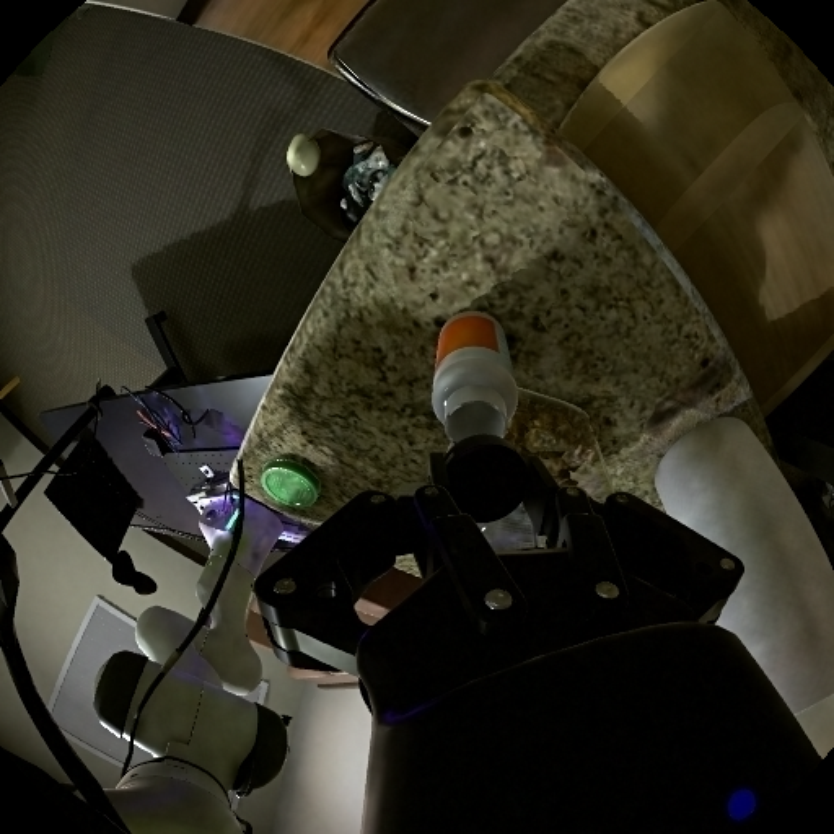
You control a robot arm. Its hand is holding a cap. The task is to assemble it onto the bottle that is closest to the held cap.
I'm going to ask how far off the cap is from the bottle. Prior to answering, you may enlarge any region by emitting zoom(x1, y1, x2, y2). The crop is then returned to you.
zoom(380, 360, 550, 530)
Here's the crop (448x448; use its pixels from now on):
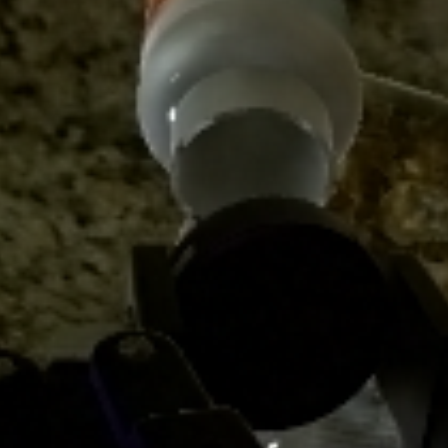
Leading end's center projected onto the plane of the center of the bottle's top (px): (261, 189)
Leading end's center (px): (264, 298)
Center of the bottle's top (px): (252, 176)
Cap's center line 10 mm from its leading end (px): (275, 324)
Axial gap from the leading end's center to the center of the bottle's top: 30 mm
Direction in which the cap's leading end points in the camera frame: [-0.03, -0.31, 0.95]
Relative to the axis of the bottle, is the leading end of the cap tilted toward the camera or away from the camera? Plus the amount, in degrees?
19° away
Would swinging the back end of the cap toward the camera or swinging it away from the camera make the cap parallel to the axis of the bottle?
Away
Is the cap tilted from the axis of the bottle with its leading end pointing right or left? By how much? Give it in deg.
10° left
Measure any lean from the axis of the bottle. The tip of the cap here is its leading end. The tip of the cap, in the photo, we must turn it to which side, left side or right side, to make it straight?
right
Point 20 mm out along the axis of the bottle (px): (254, 245)
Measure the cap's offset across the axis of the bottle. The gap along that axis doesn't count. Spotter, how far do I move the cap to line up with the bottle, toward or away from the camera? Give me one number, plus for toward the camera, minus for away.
+3 mm
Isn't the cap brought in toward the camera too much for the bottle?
No
